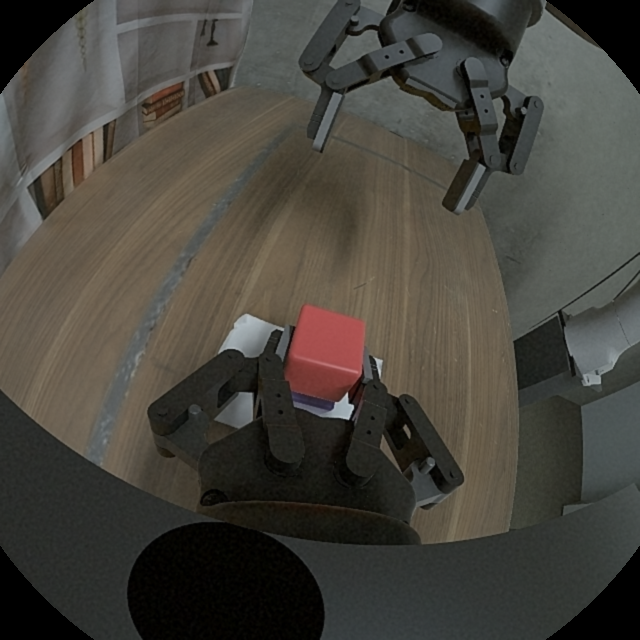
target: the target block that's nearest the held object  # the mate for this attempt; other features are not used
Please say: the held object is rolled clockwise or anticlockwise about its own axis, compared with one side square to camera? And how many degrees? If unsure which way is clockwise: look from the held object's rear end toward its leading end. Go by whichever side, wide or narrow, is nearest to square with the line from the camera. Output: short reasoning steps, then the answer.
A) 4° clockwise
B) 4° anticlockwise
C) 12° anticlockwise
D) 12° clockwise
Across its leading end, its midline runs from (286, 362) to (342, 377)
Square to the camera, that would run from (288, 358) to (341, 383)
So it's rolled about 12° anticlockwise
Answer: C

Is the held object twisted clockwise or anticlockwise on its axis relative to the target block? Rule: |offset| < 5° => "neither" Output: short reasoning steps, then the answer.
Across its leading end, its midline runs from (286, 362) to (342, 377)
Matched to the target block, that would run from (286, 362) to (342, 377)
So it's rolled about 0°
Answer: neither

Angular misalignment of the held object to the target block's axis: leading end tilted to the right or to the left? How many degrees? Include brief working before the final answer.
Leading end at (314, 370)
30 mm back along its center line: (325, 347)
If it were straight, that would be at (327, 356)
The difference has a component of 1.5 px to the left
At about 1.6 px/mm, that's 1.5 / 1.6 = 0.9 mm
Its rear end leans asin(0.9 / 30) = 2° that way, so its leading end points to the right
Answer: 2° right

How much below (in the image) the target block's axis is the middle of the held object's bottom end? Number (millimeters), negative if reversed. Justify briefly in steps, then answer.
Leading end at (314, 370), target block at (313, 377)
Gap along the axis ≈ 14.5 mm
Pushed straight on, it lands at (309, 376)
Its miss has a component of 1.1 px toward the top of the picture
Scale that way ≈ 1.29 px/mm
Offset = 1.1 / 1.29 = 0.9 mm
Answer: -0.9

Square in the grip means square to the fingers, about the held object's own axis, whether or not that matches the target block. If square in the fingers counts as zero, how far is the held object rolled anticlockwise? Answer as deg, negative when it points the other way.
0

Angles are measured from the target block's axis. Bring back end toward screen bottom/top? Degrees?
Toward screen bottom, 12°

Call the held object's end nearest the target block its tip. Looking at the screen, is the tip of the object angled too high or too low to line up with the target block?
Too low
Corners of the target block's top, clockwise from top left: (294, 345), (343, 360), (333, 410), (280, 395)
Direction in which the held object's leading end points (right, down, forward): [-0.24, 0.62, 0.74]
